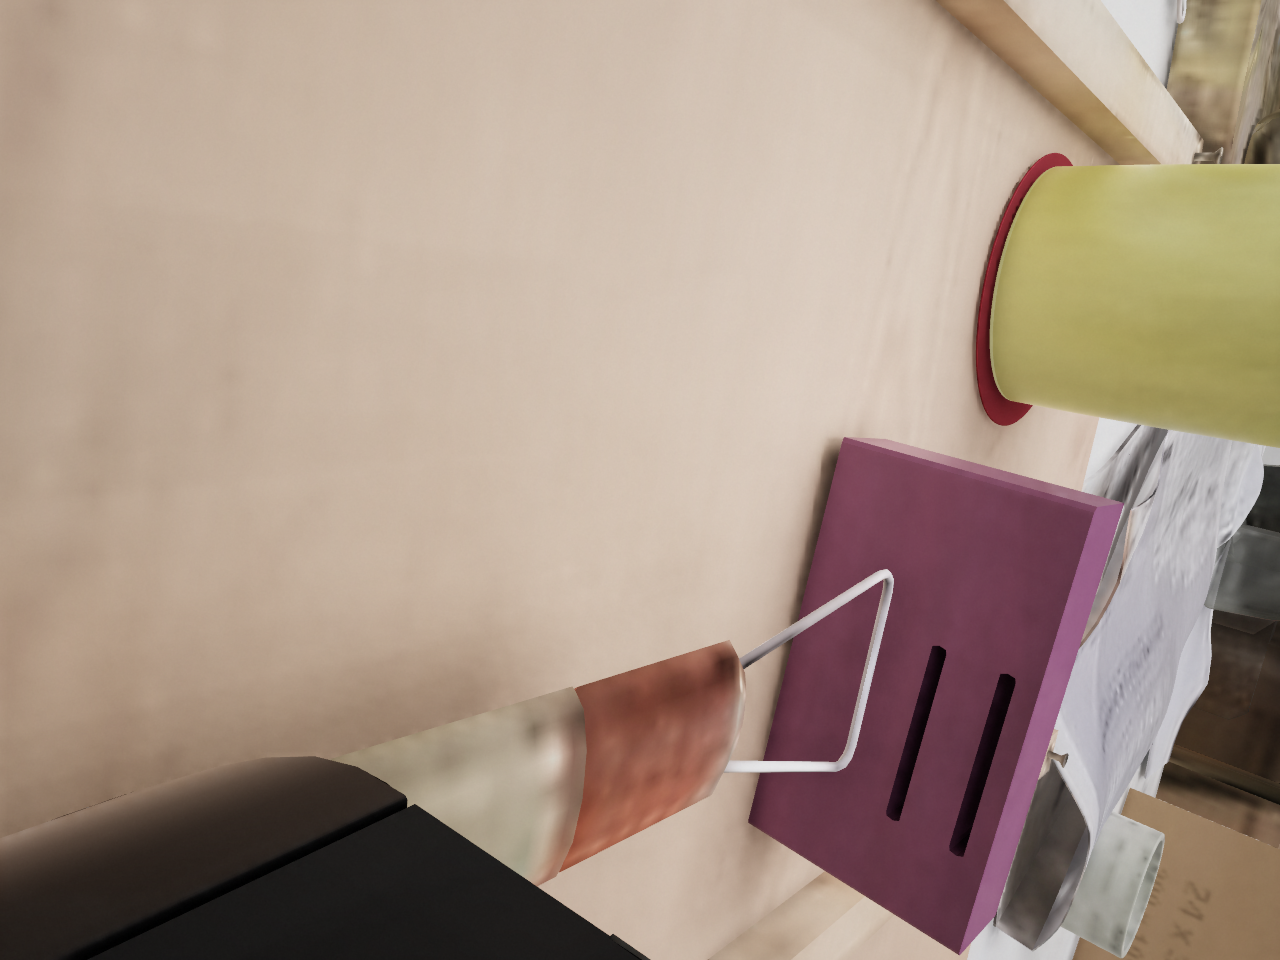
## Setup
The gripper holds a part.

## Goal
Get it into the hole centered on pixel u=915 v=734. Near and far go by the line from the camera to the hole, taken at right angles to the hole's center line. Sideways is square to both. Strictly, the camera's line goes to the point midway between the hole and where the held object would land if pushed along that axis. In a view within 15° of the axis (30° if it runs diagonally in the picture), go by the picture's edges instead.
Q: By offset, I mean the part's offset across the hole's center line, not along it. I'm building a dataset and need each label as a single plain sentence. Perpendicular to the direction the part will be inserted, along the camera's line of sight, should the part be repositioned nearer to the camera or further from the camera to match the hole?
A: It should be repositioned further from the camera.

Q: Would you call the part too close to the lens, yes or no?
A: Yes

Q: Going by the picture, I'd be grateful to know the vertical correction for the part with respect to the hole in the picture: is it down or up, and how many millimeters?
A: Down, 16.3 mm

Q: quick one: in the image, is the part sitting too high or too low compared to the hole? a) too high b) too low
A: a

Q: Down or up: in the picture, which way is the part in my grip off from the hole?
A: up

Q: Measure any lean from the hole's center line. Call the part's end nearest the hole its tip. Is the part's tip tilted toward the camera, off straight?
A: Yes.

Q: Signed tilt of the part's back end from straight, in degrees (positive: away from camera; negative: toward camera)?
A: +3°
